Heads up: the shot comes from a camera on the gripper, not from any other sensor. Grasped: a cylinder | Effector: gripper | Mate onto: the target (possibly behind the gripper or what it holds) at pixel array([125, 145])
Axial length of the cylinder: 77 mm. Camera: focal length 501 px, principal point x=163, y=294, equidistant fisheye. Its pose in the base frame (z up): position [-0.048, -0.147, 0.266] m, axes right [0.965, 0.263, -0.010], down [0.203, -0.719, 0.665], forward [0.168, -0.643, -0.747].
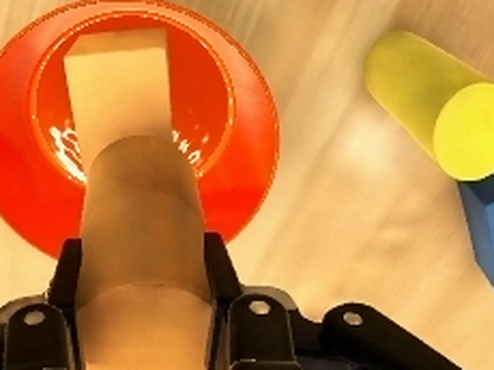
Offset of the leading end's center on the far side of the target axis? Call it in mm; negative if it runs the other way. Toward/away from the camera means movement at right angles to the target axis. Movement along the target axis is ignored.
3

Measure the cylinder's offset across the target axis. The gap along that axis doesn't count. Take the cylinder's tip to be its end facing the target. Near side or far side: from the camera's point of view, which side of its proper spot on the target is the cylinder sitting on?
Far side

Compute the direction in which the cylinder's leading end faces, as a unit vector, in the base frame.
[-0.06, -0.02, -1.00]

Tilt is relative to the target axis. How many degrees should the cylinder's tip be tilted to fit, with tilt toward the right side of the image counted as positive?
4°

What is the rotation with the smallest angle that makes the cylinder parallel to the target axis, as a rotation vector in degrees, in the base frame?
[1, -4, 0]

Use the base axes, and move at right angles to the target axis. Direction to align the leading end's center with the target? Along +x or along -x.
-x

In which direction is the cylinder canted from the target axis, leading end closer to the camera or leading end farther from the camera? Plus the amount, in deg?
1° farther

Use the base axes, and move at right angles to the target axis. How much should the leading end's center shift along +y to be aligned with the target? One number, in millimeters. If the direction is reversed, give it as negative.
2

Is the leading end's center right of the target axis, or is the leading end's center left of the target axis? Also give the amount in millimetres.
8 mm right

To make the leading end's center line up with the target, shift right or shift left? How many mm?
8 mm left

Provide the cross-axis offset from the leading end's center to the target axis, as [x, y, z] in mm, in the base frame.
[-8.3, 2.0, 0.0]
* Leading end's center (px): x=141, y=183
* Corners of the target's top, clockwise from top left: x=62, y=58, x=165, y=47, x=178, y=222, x=92, y=228
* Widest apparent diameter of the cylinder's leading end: 107 px
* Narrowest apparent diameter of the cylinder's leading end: 93 px
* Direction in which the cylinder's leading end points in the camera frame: [-0.06, -0.66, 0.75]
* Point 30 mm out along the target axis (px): x=118, y=181
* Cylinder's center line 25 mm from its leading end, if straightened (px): x=138, y=222
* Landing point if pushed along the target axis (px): x=144, y=154
